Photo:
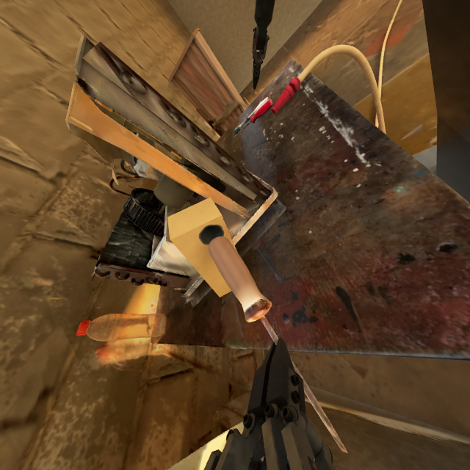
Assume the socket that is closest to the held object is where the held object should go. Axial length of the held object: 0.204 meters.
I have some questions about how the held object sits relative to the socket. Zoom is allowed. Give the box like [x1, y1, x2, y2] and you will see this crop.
[160, 190, 290, 320]
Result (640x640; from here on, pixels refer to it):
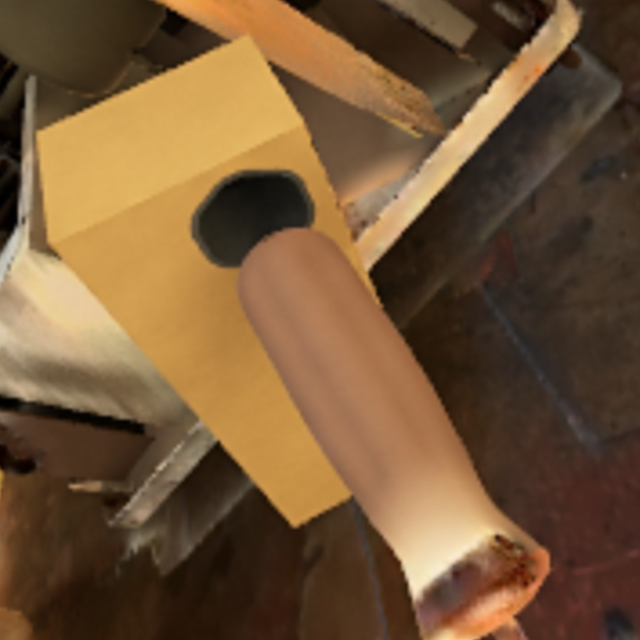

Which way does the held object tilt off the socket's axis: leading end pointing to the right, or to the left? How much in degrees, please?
Left, 6°

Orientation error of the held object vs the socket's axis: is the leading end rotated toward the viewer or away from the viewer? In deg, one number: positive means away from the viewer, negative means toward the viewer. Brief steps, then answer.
If it were straight, the held object would be seen about 43° from end-on
It's seen about 60° from end-on
Its rear end leans 60 - 43 = 17° away from the viewer, so its leading end points toward the viewer
Answer: -17
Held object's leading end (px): (275, 251)
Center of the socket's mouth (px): (254, 220)
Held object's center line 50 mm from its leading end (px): (369, 404)
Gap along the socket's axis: 16.4 mm
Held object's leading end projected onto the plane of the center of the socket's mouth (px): (259, 216)
